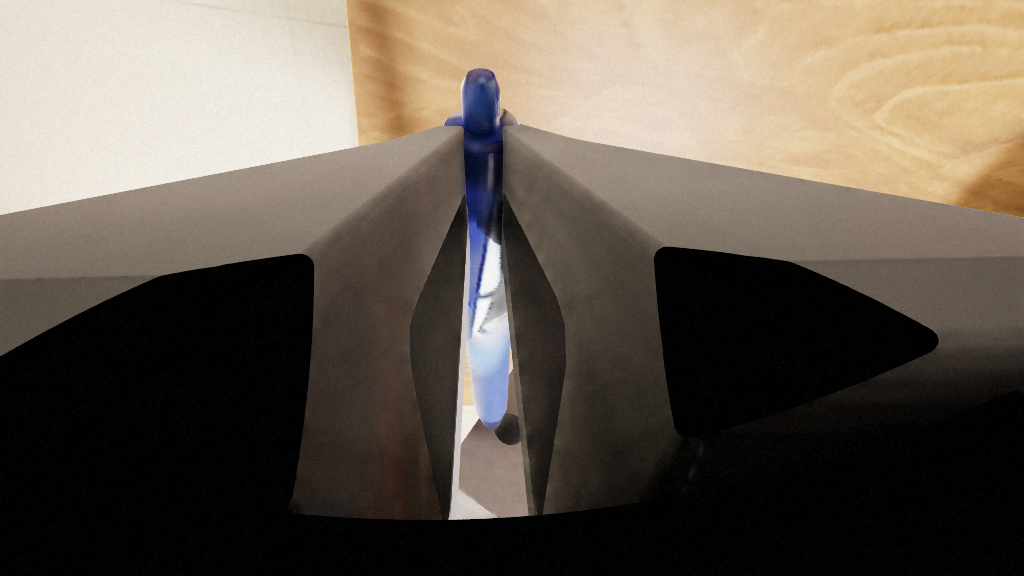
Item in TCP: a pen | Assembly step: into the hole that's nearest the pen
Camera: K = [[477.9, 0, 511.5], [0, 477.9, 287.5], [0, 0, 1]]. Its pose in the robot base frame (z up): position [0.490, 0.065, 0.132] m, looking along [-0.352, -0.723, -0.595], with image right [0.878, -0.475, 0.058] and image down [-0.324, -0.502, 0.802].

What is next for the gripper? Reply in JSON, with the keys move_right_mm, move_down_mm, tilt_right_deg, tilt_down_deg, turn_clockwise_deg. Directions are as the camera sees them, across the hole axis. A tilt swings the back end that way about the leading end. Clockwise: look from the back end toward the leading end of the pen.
{"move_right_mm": 7.3, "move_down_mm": -0.1, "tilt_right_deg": 15, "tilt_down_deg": -2, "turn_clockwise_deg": 0}

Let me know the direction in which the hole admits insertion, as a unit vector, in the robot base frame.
[-0.70, -0.71, 0.00]

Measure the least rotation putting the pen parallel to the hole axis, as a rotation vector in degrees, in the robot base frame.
[-1, 1, -15]

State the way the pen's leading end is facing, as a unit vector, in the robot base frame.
[-0.49, -0.87, -0.02]

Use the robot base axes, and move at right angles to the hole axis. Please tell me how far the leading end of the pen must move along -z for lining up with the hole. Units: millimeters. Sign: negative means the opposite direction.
0

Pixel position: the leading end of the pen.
[491, 426]

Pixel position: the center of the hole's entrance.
[509, 428]

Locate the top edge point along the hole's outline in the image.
[509, 413]

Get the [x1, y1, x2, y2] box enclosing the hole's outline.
[494, 413, 525, 445]

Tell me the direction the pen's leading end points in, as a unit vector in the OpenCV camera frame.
[-0.02, 0.58, 0.81]

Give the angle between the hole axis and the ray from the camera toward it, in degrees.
26°

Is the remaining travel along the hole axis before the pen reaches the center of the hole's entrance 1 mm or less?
Yes

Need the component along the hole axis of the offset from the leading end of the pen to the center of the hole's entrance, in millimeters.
1 mm

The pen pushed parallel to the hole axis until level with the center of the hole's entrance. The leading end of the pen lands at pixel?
[491, 427]

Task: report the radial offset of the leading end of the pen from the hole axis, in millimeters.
7 mm
